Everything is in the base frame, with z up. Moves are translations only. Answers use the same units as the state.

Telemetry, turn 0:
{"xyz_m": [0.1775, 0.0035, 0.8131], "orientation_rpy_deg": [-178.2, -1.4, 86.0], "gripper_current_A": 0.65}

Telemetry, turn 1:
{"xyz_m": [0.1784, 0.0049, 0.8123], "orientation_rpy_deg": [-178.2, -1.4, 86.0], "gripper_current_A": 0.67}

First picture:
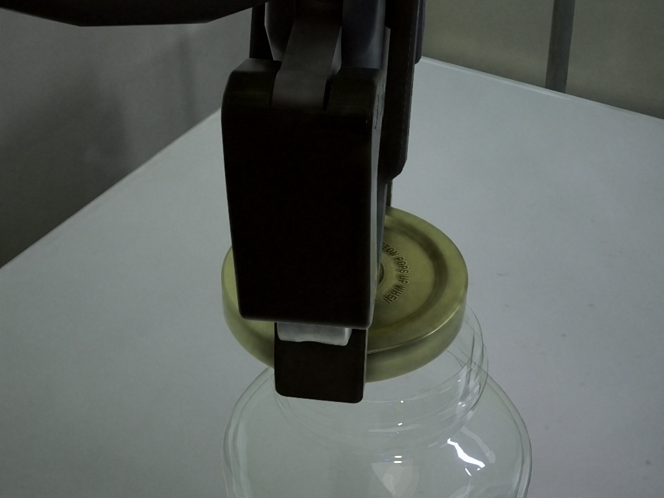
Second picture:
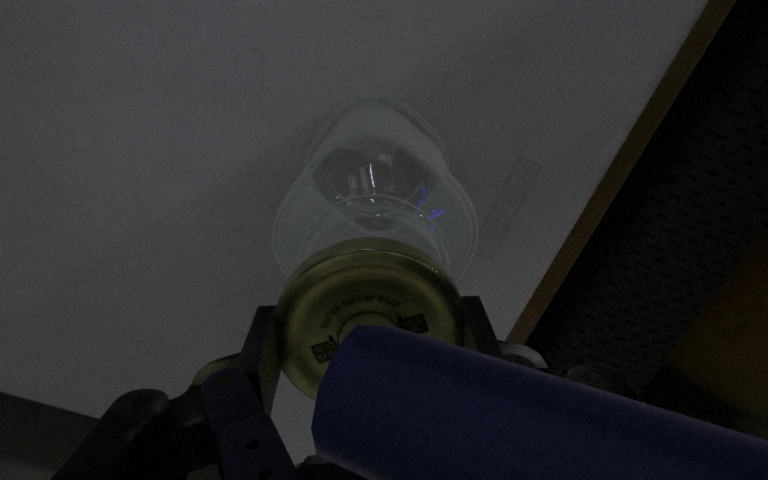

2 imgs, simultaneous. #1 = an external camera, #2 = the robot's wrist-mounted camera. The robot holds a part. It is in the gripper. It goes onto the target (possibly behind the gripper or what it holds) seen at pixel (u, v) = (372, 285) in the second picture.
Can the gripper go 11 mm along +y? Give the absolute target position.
[0.1784, 0.0159, 0.8123]
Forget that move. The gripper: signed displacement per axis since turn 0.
[0.0009, 0.0014, -0.0008]
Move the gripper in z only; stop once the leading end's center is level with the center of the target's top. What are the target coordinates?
[0.1784, 0.0049, 0.8035]
